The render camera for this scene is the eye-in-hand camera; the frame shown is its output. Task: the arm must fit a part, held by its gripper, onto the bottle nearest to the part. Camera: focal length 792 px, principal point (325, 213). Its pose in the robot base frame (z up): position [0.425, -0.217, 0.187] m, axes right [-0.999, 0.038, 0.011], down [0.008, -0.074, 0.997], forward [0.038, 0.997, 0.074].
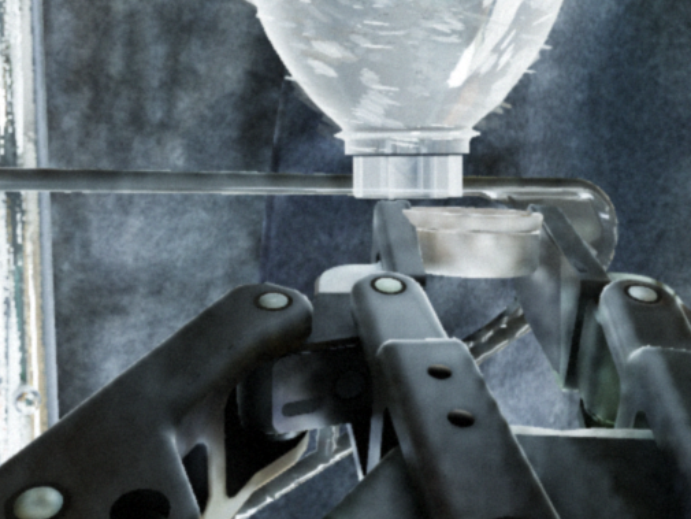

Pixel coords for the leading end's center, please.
(470, 211)
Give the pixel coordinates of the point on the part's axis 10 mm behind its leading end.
(468, 259)
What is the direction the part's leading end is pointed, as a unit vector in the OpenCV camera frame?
[0.03, -1.00, -0.06]
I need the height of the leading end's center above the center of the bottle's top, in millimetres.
3 mm
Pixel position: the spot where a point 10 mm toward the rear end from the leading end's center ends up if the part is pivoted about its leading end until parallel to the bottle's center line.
(470, 259)
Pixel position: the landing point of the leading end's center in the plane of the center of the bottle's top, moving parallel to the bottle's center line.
(470, 195)
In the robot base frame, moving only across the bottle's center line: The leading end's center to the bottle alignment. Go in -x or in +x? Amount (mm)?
+x, 13 mm
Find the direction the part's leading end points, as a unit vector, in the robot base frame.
[-0.04, 0.01, -1.00]
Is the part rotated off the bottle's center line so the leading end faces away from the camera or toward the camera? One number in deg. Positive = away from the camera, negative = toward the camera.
1.1
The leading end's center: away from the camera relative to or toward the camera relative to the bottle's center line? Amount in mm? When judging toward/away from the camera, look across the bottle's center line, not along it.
Unclear from this view: probably between 14 mm toward and 4 mm away. A closer look or another angle would help.
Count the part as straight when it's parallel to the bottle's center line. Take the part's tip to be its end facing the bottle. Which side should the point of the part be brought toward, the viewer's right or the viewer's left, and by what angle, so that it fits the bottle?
The viewer's left, 2.0°
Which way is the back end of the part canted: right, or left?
It's canted left.
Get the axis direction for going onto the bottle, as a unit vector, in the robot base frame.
[0.00, 0.00, -1.00]
